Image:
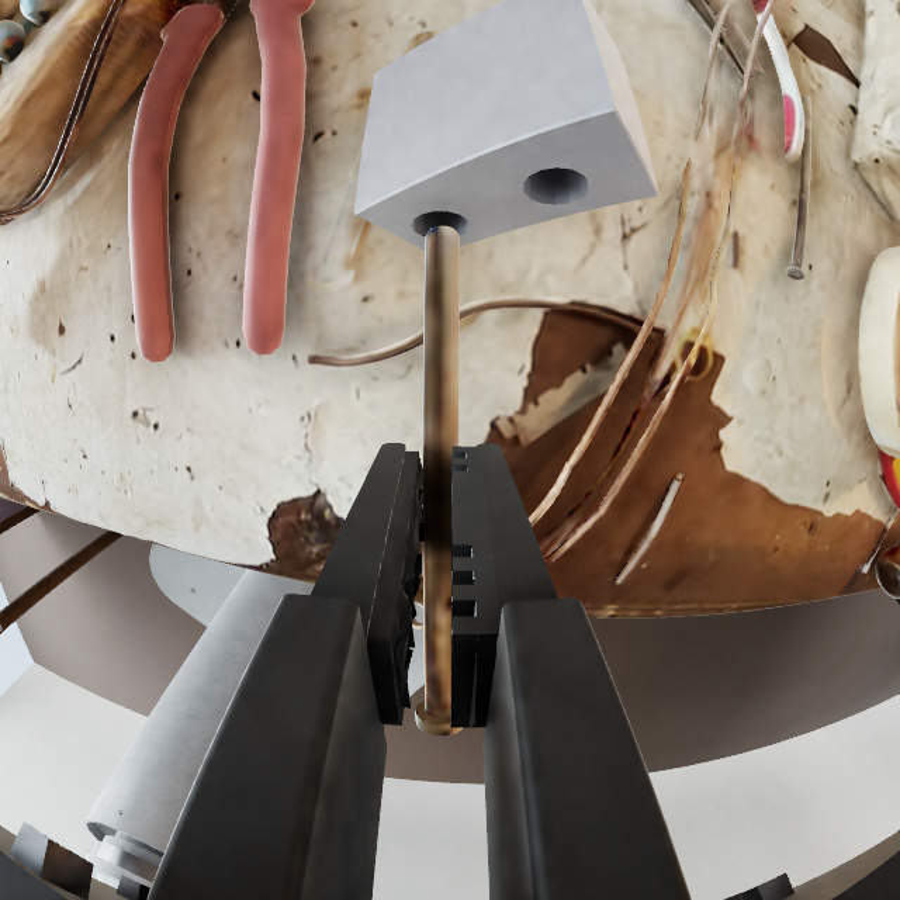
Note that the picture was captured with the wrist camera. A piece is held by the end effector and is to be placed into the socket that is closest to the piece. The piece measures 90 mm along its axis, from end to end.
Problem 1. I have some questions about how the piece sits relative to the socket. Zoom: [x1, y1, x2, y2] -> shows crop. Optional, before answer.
[190, 100, 550, 460]
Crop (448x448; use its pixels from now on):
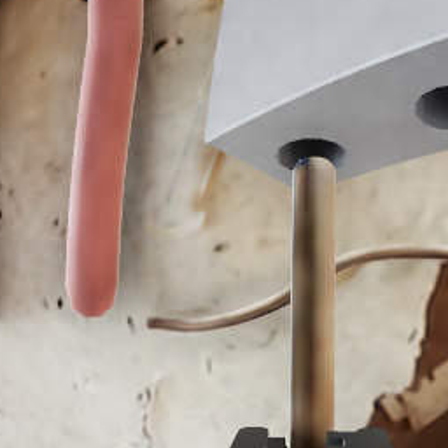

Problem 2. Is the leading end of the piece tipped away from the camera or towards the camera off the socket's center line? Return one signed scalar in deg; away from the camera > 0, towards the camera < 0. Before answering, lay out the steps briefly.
Leading end at (314, 162)
30 mm back along its center line: (312, 382)
If it were straight, that would be at (309, 380)
The difference has a component of 2.9 px away from the camera
At about 1.05 px/mm, that's 2.9 / 1.05 = 2.8 mm
Its back end leans asin(2.8 / 30) = 5° that way, so its leading end points towards the camera
=> -5

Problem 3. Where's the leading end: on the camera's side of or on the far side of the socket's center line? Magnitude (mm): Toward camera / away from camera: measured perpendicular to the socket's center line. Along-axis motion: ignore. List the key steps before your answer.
Leading end at (314, 162), socket at (311, 156)
Gap along the axis ≈ 5.4 mm
Pushed straight in, it lands at (315, 130)
Its miss has a component of 26.4 px towards the camera
Scale that way ≈ 3.55 px/mm
Offset = 26.4 / 3.55 = 7.4 mm
=> 7.4 mm to the camera's side

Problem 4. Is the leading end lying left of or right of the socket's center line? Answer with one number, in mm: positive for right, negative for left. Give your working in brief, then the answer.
Leading end at (314, 162), socket at (311, 156)
Gap along the axis ≈ 5.4 mm
Pushed straight in, it lands at (315, 130)
Its miss has a component of 2.7 px right
Scale that way ≈ 6.95 px/mm
Offset = 2.7 / 6.95 = 0.4 mm
=> 0.4
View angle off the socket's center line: 59°
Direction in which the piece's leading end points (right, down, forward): [0.01, -1.00, -0.06]
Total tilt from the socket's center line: 5°
